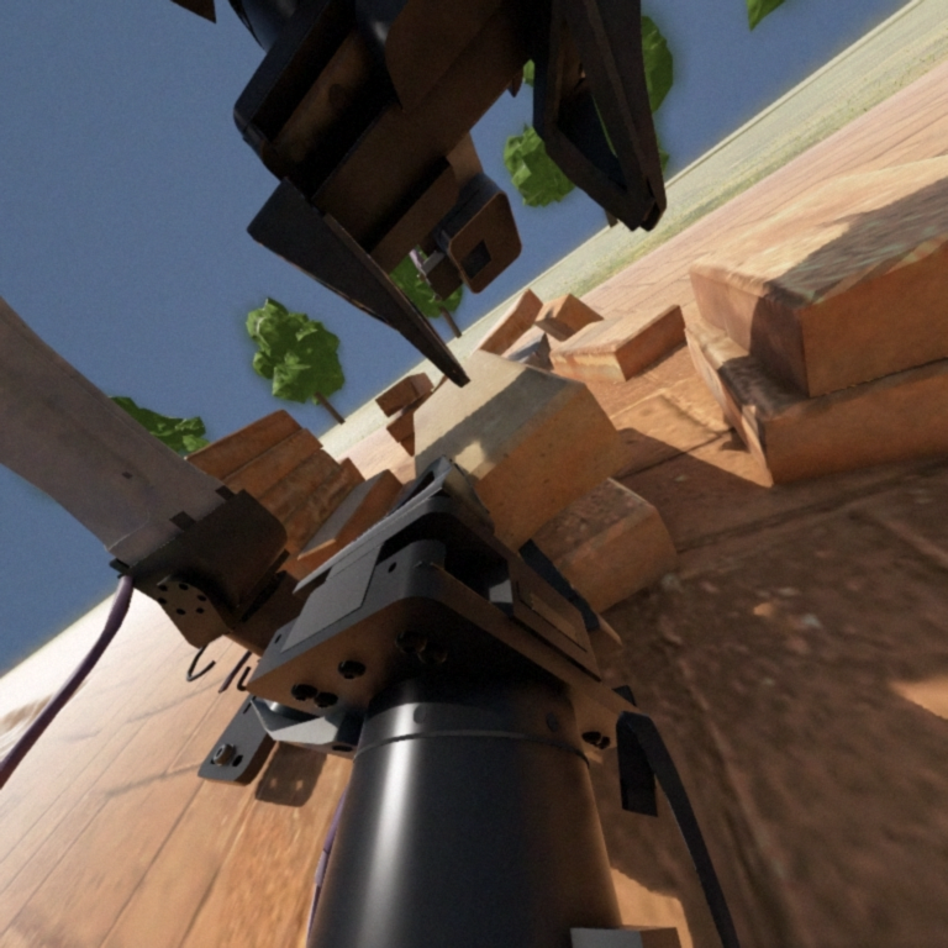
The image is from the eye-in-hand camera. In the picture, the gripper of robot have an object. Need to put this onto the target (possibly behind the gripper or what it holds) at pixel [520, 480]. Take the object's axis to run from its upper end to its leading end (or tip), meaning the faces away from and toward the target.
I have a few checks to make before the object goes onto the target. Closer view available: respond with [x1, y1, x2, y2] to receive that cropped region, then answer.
[380, 380, 730, 730]
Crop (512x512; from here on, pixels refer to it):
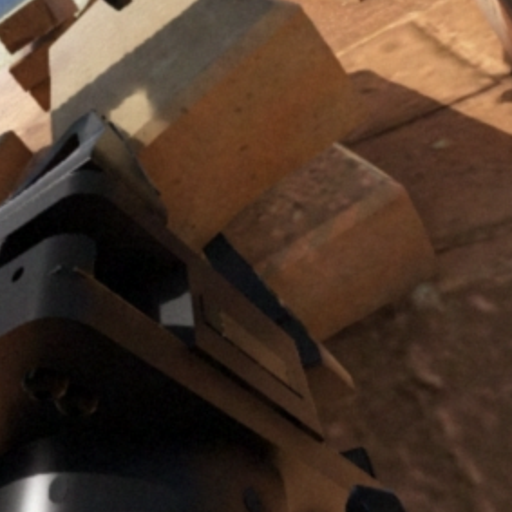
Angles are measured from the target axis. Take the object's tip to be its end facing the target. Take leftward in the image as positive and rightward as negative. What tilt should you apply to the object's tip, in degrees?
8°
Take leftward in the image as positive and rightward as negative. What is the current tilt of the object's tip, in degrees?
-8°
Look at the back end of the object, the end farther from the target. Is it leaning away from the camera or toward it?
Toward it
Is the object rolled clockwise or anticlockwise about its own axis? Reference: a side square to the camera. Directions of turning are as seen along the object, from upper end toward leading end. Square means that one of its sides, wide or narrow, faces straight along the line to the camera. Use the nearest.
Clockwise
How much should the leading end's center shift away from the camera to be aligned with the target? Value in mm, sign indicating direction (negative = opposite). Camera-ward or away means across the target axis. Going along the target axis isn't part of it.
-0.6
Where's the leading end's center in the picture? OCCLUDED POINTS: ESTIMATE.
(176, 101)
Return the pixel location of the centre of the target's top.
(205, 147)
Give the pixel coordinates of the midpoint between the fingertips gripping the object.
(137, 170)
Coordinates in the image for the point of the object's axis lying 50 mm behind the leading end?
(114, 35)
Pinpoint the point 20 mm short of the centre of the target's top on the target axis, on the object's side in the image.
(188, 121)
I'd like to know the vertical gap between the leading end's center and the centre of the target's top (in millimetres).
33.4 mm
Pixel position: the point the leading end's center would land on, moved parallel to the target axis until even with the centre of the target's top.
(206, 146)
